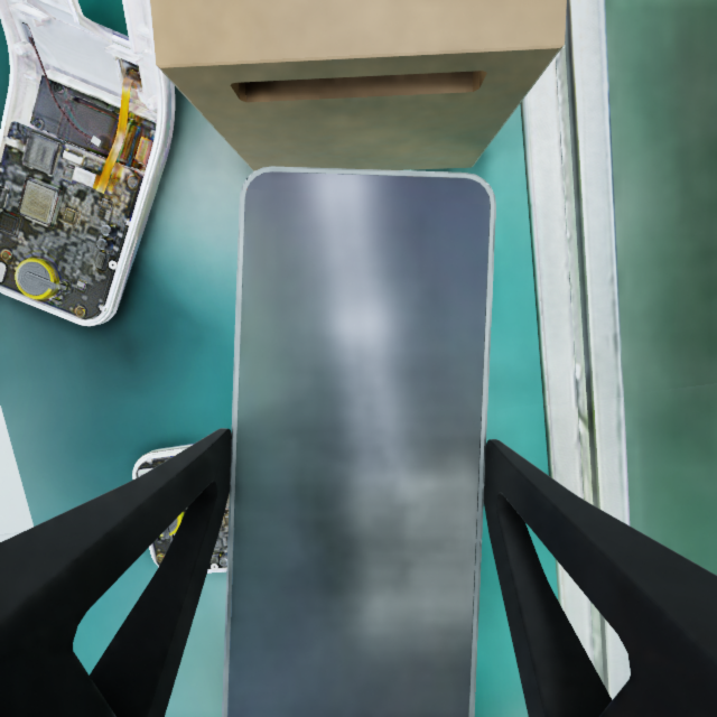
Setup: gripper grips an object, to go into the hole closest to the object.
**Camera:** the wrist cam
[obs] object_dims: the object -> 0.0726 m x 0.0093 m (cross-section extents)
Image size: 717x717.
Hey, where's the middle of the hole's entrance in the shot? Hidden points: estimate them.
(357, 87)

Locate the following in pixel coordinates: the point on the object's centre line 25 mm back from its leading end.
(365, 261)

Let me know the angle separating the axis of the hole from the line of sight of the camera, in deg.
64

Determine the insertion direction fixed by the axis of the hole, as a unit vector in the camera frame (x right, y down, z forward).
[-0.03, -0.99, -0.14]

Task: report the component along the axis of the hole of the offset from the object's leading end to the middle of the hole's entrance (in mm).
27.7

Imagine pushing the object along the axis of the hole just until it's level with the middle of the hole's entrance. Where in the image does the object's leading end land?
(366, 71)

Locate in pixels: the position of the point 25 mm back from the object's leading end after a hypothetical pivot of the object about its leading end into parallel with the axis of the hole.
(370, 263)

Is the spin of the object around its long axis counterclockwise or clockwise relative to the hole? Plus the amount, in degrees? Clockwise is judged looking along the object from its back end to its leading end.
1° clockwise

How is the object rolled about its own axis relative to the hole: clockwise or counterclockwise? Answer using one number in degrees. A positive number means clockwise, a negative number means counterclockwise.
1

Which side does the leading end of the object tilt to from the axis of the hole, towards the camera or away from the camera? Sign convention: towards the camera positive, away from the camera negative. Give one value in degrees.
-8

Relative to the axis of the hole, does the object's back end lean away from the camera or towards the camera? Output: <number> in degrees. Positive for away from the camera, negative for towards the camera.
-8

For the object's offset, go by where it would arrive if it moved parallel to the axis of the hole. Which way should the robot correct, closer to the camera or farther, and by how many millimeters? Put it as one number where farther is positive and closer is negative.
+8.3 mm

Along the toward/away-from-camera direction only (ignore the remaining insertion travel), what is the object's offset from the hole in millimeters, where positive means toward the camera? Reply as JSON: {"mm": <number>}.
{"mm": 8.3}

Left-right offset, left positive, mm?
-2.6 mm

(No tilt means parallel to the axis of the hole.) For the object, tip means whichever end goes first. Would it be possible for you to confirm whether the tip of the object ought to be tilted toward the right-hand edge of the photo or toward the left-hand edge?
It ought to be tilted toward the left-hand edge.

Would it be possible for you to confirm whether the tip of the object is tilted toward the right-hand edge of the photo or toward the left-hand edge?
It is tilted toward the right-hand edge.
